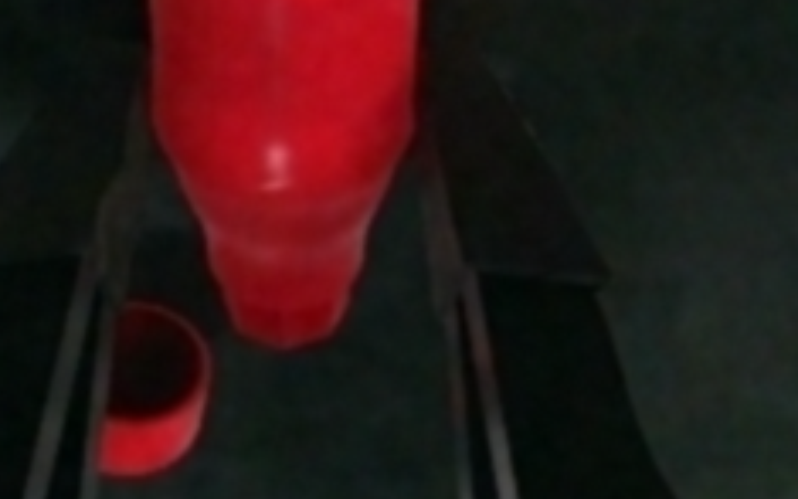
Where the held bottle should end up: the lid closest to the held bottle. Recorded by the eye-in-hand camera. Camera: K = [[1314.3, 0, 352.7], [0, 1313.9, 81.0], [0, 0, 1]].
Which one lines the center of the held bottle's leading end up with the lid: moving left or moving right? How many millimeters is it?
Left, 17.7 mm

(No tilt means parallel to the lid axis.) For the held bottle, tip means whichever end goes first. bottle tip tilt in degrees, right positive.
10

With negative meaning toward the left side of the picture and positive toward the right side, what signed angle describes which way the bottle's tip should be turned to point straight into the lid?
-10°

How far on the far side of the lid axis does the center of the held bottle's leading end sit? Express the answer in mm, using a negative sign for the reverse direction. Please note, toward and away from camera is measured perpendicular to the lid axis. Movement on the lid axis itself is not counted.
2.1

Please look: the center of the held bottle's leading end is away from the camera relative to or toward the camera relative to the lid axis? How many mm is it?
Away, 2.1 mm
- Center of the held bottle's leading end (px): x=286, y=299
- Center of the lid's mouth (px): x=134, y=361
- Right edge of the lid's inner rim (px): x=199, y=373
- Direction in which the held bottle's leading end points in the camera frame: [-0.03, 0.76, 0.65]
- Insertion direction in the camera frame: [-0.20, 0.75, 0.64]
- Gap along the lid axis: 15.4 mm
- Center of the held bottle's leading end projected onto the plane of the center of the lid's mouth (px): x=267, y=373
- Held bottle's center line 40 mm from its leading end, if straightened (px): x=347, y=62
